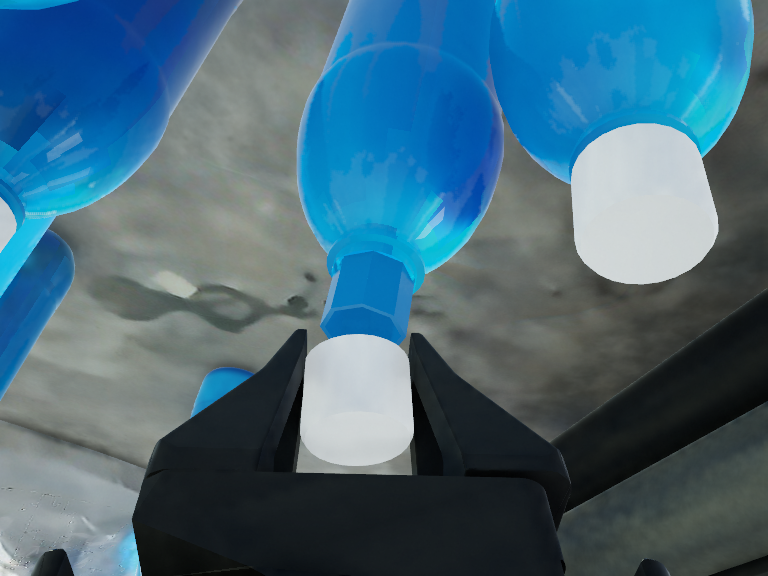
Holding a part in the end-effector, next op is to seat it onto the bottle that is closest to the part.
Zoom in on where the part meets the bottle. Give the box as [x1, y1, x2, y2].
[260, 270, 480, 490]
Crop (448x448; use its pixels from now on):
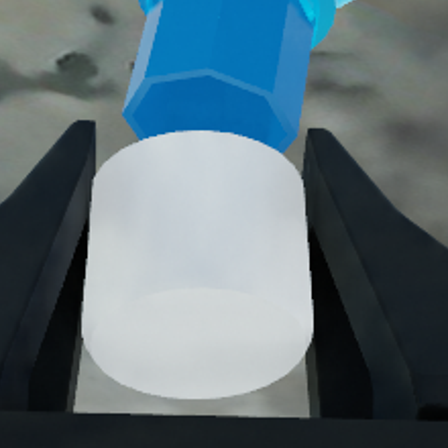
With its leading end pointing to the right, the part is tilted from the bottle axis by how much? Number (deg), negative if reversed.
-10
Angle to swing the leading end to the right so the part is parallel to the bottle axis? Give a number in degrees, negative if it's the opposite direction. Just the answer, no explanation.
10
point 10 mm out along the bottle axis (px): [197, 181]
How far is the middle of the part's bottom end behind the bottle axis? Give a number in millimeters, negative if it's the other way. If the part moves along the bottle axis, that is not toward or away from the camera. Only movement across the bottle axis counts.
6.5
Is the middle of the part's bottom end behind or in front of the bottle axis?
behind
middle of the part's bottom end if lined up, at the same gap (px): [199, 172]
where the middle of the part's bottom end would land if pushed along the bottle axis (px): [206, 151]
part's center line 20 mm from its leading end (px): [198, 319]
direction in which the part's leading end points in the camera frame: [-0.03, -0.73, 0.68]
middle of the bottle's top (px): [209, 125]
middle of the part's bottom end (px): [197, 198]
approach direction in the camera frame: [0.14, -0.75, 0.65]
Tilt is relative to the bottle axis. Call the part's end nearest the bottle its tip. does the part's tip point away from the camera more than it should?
yes
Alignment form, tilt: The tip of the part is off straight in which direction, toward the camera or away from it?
The tip is off straight by 3° away from the camera.
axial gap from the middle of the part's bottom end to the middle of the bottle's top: 8.3 mm
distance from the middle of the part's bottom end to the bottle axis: 6.5 mm
